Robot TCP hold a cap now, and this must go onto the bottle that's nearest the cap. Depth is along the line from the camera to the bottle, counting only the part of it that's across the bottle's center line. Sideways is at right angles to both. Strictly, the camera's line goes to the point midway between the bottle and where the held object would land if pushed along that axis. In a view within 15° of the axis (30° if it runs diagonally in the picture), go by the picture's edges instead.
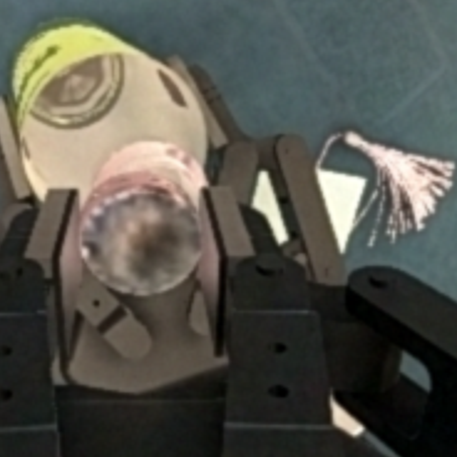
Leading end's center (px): (139, 227)
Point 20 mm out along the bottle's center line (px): (171, 236)
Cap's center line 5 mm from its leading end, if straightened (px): (142, 234)
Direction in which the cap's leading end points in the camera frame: [-0.04, -0.27, 0.96]
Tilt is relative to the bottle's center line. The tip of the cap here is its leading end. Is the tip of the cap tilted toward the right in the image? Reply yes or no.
yes
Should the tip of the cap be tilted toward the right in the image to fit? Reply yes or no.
no
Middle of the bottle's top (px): (156, 208)
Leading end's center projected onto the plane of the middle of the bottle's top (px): (131, 210)
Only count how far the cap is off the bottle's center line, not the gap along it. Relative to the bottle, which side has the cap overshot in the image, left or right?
Left
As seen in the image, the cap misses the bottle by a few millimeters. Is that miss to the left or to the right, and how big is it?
To the left, 5.9 mm
